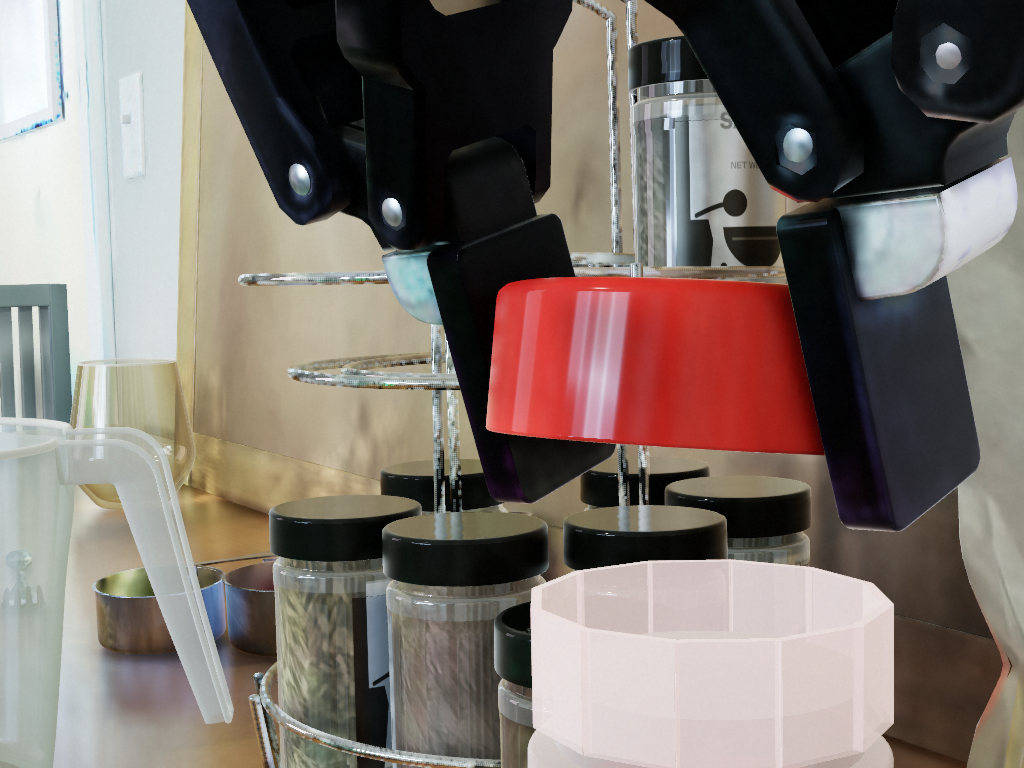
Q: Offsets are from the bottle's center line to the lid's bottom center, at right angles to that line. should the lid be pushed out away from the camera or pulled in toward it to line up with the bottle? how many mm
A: pushed out away from the camera, 3.7 mm
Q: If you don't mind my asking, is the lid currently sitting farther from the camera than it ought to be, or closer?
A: closer
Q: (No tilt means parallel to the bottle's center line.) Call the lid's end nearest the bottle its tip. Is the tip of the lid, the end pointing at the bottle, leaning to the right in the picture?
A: No
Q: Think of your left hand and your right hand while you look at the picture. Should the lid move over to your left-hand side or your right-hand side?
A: It should move over to the right-hand side.
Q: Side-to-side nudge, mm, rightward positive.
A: 1.3 mm
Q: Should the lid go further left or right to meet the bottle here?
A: right
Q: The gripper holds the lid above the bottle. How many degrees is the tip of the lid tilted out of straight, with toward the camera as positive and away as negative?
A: +5°
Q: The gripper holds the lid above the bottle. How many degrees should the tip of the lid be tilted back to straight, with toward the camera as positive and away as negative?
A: -5°
